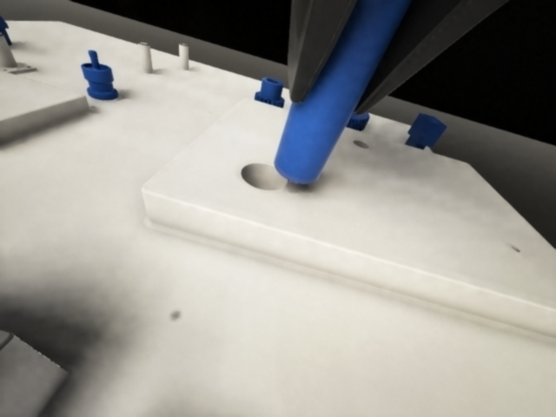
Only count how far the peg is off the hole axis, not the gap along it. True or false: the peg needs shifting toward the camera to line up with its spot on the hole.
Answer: False

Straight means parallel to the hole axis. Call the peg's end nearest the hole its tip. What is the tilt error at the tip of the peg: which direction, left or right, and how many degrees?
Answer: Left, 3°

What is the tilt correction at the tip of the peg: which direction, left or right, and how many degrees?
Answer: Right, 3°

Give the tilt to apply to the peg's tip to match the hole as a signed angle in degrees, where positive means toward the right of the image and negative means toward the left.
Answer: +3°

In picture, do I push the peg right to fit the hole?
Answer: No

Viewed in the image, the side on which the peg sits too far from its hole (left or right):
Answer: Right

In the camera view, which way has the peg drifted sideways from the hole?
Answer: To the right

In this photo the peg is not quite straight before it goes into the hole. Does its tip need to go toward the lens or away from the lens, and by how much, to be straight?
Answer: Toward the lens, 7°
